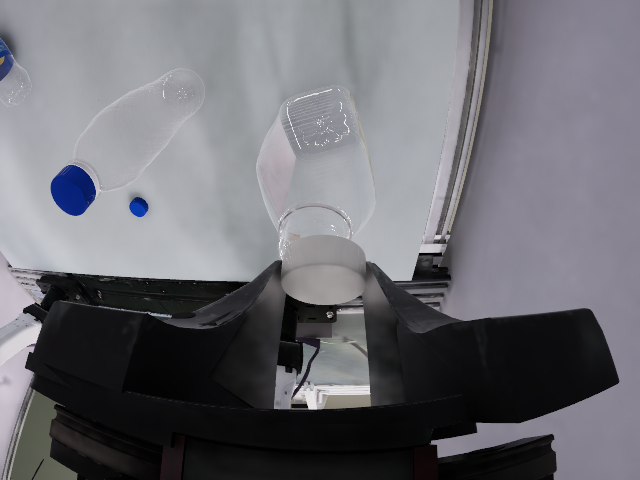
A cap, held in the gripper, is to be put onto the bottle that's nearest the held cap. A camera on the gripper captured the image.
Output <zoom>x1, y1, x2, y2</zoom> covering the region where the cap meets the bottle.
<zoom>260, 180, 440, 360</zoom>
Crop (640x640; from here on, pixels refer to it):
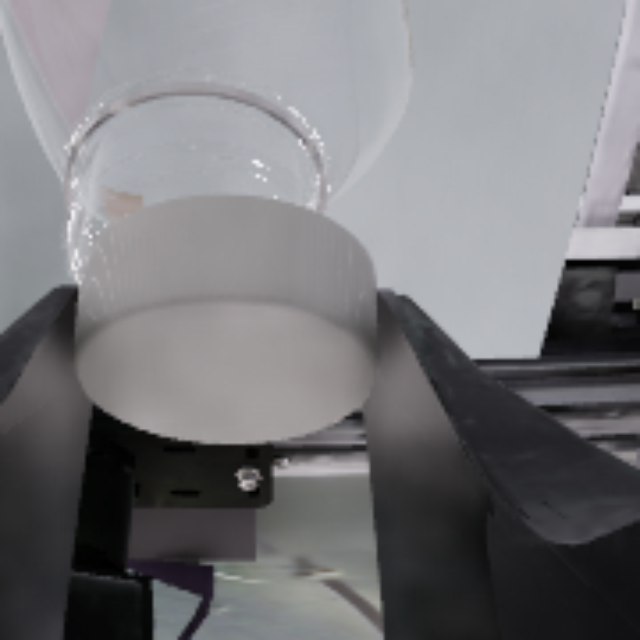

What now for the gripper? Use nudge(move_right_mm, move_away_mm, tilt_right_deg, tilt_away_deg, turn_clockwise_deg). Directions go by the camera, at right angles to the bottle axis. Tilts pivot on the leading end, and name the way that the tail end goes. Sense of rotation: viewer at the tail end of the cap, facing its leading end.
nudge(-5.6, 2.3, 0, -10, 0)
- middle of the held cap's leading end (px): (228, 286)
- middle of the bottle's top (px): (190, 266)
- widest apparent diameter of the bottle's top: 245 px
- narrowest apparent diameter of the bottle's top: 173 px
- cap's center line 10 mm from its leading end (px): (226, 345)
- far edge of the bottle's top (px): (188, 347)
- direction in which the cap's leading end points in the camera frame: [0.03, -0.79, 0.61]
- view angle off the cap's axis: 56°
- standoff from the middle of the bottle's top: 6.0 mm
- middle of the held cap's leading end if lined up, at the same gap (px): (189, 295)
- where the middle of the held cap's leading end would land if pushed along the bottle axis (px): (228, 257)
